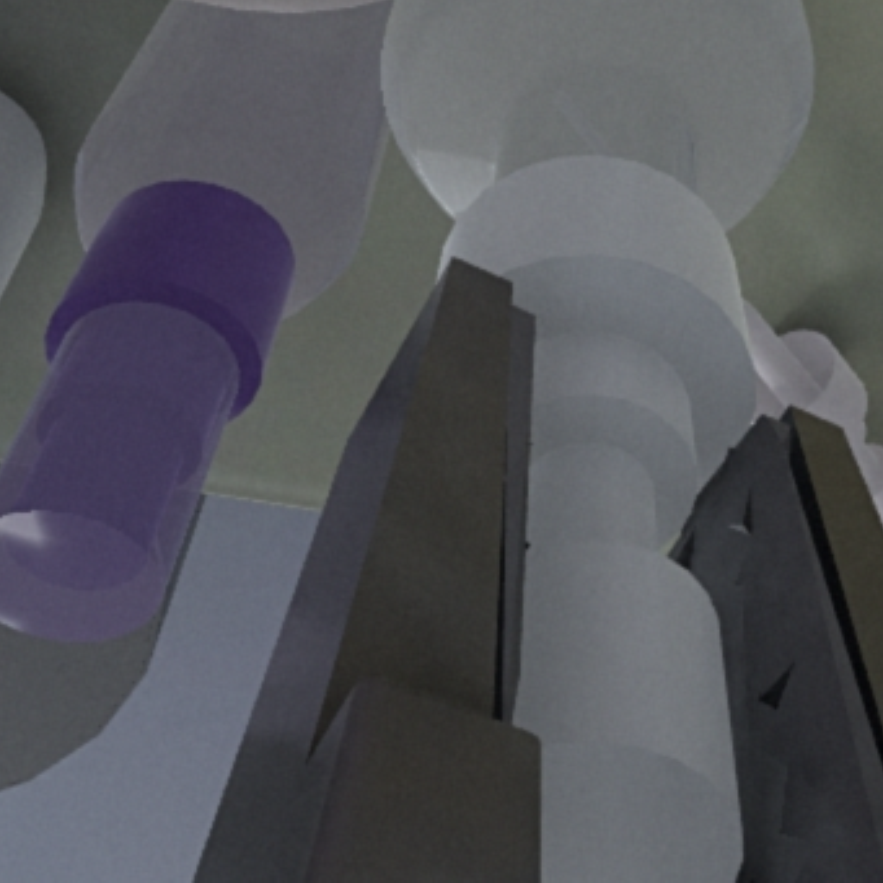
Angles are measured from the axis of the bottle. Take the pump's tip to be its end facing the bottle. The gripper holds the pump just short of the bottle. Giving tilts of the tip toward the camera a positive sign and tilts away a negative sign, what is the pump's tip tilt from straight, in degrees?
-6°
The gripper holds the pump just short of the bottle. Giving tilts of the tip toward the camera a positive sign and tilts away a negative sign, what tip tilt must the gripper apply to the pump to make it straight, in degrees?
+6°
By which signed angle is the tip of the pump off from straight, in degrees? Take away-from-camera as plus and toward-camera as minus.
+6°
